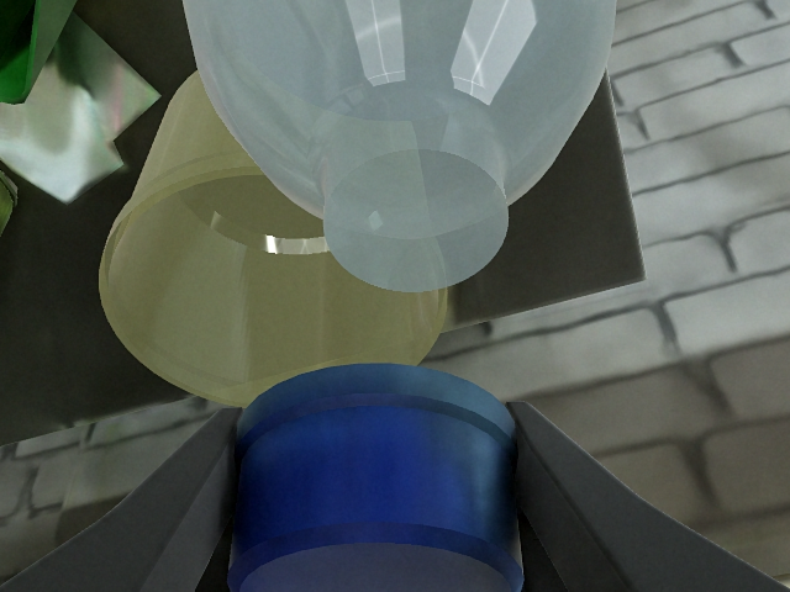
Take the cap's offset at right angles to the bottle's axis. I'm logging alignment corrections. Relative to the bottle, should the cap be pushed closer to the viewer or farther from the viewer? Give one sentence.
It should be pushed closer to the viewer.
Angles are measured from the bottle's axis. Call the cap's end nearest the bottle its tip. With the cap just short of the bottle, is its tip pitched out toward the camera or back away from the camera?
Out toward the camera
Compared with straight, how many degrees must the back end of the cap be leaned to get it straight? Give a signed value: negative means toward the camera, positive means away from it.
-5°
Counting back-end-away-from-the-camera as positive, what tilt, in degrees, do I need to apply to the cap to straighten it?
-5 degrees
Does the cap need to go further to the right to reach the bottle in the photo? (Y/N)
Y
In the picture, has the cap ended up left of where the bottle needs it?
Yes
